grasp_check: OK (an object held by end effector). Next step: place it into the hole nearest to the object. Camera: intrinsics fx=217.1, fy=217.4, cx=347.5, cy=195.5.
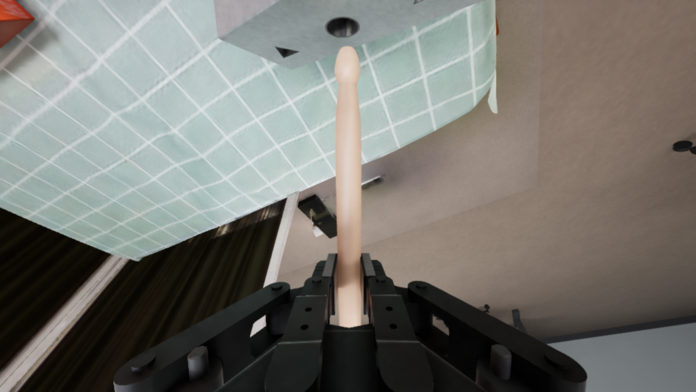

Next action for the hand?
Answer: Swing the object's tail end 3° to the near side, pivoting on its leading end. Shift the object 0.002 m left and 0.005 m to the far side. Then push it straight in.
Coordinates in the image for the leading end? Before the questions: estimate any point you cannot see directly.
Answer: (347, 48)
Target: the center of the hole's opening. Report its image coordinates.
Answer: (342, 27)
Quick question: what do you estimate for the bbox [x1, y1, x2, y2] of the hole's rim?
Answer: [326, 17, 357, 36]
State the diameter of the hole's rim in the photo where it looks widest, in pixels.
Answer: 31 px
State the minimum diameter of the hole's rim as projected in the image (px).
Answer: 19 px
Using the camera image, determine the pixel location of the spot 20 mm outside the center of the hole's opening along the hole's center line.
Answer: (343, 66)
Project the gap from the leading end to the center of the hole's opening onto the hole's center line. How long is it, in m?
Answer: 0.013 m
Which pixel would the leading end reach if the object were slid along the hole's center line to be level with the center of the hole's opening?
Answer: (346, 21)
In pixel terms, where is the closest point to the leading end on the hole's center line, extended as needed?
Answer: (343, 52)
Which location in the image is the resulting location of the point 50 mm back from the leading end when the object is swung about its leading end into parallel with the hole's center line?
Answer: (349, 141)
